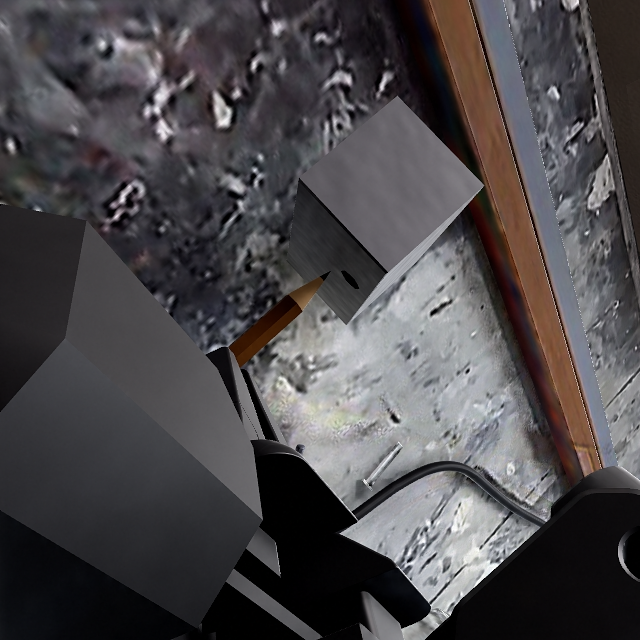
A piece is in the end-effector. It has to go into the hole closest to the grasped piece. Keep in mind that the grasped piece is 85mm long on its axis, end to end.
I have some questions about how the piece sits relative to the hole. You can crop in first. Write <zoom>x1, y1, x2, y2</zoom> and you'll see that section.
<zoom>220, 200, 370, 350</zoom>
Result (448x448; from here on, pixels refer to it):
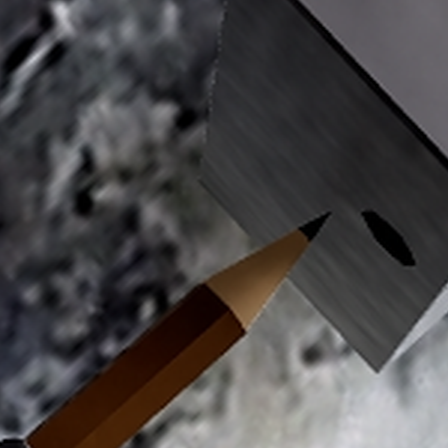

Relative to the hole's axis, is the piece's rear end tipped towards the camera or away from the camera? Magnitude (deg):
0°

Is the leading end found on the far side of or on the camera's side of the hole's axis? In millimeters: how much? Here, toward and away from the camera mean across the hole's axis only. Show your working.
Leading end at [332, 210], hole at [388, 238]
Gap along the axis ≈ 3.3 mm
Pushed straight in, it lands at [356, 189]
Its miss has a component of 7.9 px towards the camera
Scale that way ≈ 2.68 px/mm
Offset = 7.9 / 2.68 = 2.9 mm
So: 2.9 mm to the camera's side

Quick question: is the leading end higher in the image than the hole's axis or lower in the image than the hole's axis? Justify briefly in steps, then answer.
Leading end at [332, 210], hole at [388, 238]
Gap along the axis ≈ 3.3 mm
Pushed straight in, it lands at [356, 189]
Its miss has a component of 58.3 px up in the image
Scale that way ≈ 9.87 px/mm
Offset = 58.3 / 9.87 = 5.9 mm
So: higher

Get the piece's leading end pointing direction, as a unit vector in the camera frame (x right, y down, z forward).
[0.73, -0.66, 0.19]

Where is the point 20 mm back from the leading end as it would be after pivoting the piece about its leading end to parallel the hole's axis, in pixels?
[184, 340]

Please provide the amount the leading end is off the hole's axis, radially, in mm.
6.6
